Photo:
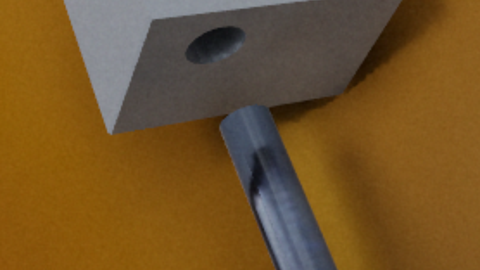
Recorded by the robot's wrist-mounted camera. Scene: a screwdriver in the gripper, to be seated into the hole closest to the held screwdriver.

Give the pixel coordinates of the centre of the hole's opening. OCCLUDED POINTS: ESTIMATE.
(215, 45)
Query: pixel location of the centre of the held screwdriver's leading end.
(244, 119)
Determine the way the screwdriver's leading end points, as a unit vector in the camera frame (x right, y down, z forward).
[-0.37, -0.80, 0.48]
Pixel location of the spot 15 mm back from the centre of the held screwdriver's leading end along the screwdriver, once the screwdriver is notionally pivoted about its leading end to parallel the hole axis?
(285, 218)
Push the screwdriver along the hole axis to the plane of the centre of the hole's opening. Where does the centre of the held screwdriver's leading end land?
(219, 60)
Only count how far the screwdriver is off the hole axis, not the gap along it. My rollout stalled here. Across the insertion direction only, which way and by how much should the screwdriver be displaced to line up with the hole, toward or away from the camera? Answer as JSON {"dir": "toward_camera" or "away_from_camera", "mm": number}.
{"dir": "toward_camera", "mm": 4.1}
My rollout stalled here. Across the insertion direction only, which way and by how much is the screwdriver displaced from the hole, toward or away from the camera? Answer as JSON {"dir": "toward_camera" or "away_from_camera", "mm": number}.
{"dir": "away_from_camera", "mm": 4.1}
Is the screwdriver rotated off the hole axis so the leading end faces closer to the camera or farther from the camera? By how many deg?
0°
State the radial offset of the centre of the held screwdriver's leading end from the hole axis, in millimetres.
4.1 mm
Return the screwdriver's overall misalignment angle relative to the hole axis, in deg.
0°
